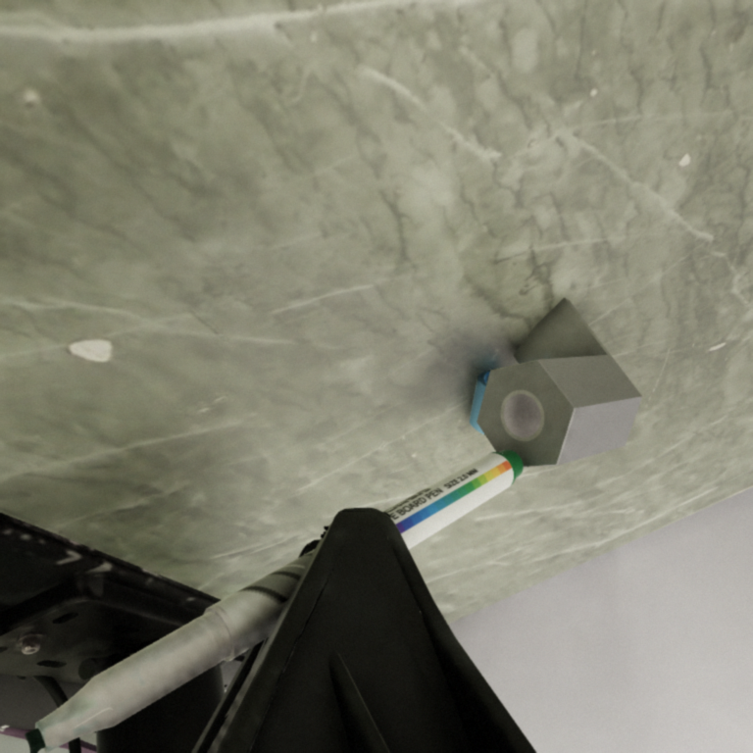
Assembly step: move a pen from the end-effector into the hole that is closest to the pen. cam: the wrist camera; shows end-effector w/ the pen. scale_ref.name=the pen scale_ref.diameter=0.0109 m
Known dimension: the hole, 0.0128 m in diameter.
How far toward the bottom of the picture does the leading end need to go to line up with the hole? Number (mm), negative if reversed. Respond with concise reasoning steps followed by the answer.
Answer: Leading end at (510, 463), hole at (521, 415)
Gap along the axis ≈ 1.9 mm
Pushed straight in, it lands at (514, 462)
Its miss has a component of 44.1 px toward the bottom of the picture
Scale that way ≈ 3.42 px/mm
Offset = 44.1 / 3.42 = 12.9 mm
Final answer: -12.9
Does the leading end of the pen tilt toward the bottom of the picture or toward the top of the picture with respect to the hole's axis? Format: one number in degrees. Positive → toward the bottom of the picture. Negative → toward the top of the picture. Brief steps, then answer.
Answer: Leading end at (510, 463)
50 mm back along its center line: (400, 527)
If it were straight, that would be at (387, 495)
The difference has a component of 34.1 px toward the bottom of the picture
At about 4.28 px/mm, that's 34.1 / 4.28 = 8.0 mm
Its tail end leans asin(8.0 / 50) = 9° that way, so its leading end points toward the top of the picture
Final answer: -9
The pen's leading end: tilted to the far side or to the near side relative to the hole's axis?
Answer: Far side
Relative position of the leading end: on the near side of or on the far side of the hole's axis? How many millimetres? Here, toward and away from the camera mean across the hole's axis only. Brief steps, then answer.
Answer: Leading end at (510, 463), hole at (521, 415)
Gap along the axis ≈ 1.9 mm
Pushed straight in, it lands at (514, 462)
Its miss has a component of 18.3 px to the far side
Scale that way ≈ 2.79 px/mm
Offset = 18.3 / 2.79 = 6.6 mm
Final answer: 6.6 mm to the far side
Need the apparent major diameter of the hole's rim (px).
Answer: 44
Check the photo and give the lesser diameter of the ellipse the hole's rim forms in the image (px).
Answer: 36
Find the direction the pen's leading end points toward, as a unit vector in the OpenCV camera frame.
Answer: [0.68, -0.20, 0.70]
